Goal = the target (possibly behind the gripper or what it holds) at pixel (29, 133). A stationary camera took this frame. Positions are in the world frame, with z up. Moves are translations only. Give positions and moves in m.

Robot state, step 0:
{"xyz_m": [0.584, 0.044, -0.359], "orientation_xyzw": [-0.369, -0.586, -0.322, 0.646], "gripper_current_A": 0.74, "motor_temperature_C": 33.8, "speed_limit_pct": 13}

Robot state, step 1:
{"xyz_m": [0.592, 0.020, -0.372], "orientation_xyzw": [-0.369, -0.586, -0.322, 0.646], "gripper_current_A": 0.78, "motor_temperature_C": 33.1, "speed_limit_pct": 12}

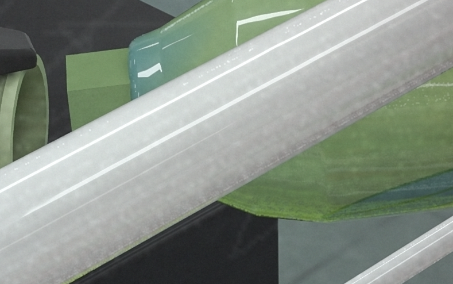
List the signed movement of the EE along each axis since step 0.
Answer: [0.008, -0.024, -0.013]
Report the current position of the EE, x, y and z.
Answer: [0.592, 0.020, -0.372]
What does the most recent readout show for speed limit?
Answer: 12%
